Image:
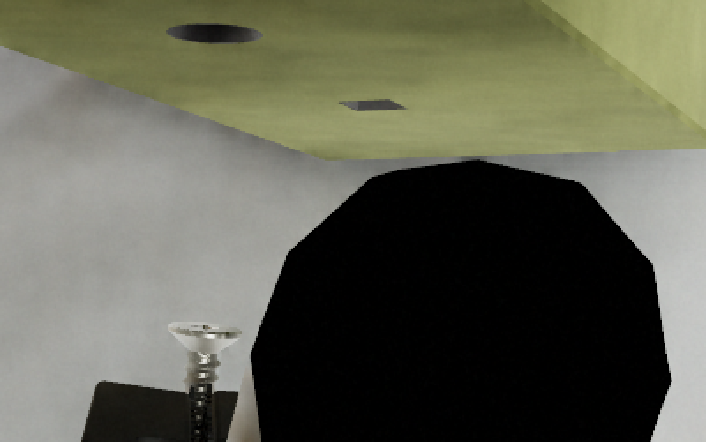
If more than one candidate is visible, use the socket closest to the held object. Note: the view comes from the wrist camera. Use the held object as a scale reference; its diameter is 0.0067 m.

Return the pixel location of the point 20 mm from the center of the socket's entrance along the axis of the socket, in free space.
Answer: (206, 257)

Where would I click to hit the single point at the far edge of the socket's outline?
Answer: (214, 42)

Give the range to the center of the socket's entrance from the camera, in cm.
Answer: 15.7 cm

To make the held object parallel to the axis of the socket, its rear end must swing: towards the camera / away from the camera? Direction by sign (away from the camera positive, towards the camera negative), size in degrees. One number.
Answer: -9.7

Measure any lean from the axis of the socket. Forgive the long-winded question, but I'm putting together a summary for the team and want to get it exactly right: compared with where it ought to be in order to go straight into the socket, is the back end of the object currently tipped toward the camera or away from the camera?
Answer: Away

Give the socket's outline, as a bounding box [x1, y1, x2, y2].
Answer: [170, 24, 258, 42]

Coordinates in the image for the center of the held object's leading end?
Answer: (205, 327)

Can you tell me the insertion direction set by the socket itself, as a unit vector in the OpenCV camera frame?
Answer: [0.03, -1.00, 0.08]

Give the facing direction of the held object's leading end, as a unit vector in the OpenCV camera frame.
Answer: [0.10, -0.99, -0.09]

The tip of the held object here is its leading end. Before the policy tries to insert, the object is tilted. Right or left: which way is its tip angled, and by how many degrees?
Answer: Right, 3.7 degrees

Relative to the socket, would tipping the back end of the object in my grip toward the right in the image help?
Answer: Yes

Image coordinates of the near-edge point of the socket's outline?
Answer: (214, 24)

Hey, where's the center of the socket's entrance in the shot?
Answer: (214, 33)

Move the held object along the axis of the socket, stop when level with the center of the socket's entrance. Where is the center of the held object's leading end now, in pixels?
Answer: (215, 38)

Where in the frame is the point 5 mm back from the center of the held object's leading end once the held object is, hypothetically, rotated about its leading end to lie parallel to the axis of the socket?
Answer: (203, 383)

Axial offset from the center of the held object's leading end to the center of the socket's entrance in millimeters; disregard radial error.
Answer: 26 mm

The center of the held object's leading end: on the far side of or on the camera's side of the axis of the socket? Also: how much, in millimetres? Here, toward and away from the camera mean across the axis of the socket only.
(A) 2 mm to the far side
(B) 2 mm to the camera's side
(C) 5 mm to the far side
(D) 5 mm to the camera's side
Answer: A

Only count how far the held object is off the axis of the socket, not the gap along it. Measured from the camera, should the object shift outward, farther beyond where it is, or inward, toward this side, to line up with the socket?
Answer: Inward

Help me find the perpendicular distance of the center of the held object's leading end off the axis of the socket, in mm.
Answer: 2 mm
